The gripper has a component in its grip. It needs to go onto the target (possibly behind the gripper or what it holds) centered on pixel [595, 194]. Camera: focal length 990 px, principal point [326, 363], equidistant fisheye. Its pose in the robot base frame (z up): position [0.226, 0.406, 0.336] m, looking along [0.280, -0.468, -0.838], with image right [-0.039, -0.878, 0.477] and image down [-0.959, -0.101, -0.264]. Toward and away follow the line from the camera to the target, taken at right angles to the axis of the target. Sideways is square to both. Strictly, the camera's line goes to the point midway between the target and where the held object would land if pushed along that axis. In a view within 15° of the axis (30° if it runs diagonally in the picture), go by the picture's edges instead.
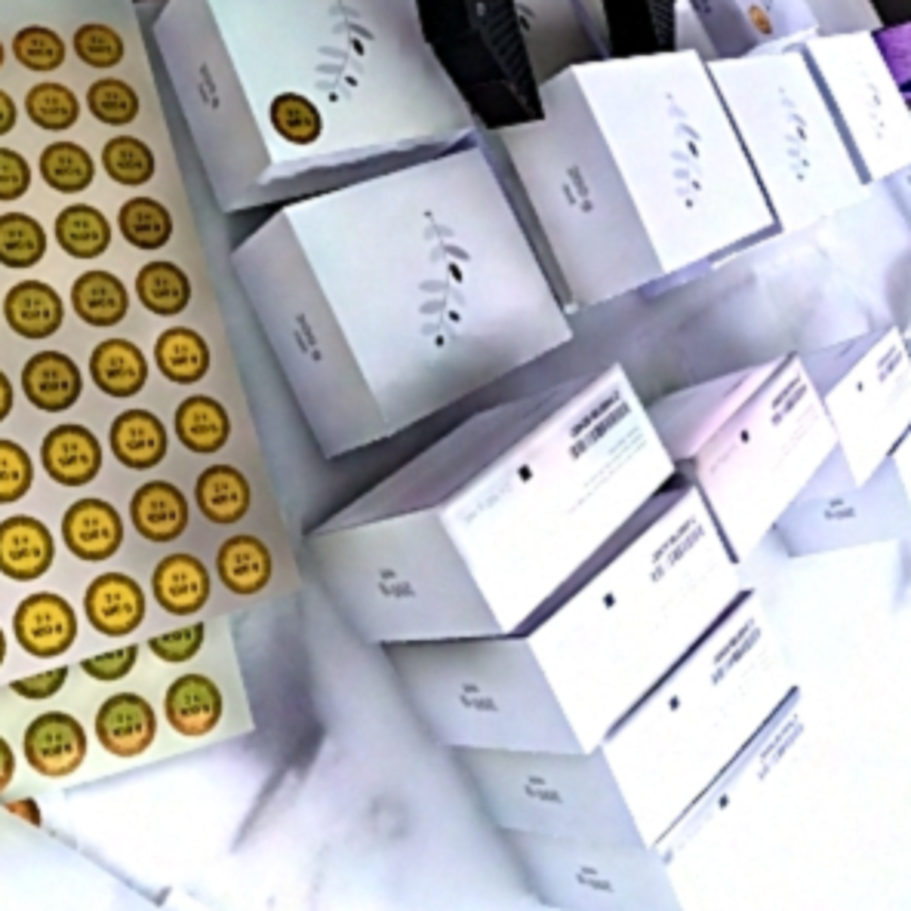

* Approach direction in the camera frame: [-0.48, 0.26, 0.84]
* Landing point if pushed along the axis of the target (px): [597, 194]
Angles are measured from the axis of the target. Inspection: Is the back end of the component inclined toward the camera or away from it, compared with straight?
The back end is inclined 3.1° away from the camera.
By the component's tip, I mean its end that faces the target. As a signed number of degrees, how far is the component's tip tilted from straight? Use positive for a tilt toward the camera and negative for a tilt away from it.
+3.1°
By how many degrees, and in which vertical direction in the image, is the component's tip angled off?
2.1° up
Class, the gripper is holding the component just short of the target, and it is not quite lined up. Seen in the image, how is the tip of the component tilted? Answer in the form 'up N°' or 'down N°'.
up 2.1°
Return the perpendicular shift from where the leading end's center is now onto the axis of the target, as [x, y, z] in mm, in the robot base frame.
[-0.2, 1.1, 0.0]
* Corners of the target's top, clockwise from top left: [476, 124], [617, 93], [695, 256], [565, 315]
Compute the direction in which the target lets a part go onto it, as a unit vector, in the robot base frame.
[0.00, 0.00, -1.00]
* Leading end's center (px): [604, 190]
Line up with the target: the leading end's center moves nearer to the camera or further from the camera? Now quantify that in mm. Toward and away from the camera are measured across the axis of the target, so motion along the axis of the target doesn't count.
Unclear from this view: somewhere between 4.0 mm nearer and 6.0 mm further. A closer look or another angle would help.
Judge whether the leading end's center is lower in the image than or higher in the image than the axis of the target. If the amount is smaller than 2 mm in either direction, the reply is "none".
none
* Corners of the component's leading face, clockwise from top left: [491, 116], [623, 91], [697, 255], [578, 310]
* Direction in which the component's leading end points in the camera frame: [-0.53, 0.25, 0.81]
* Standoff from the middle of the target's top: 4.6 mm
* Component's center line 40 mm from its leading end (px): [671, 155]
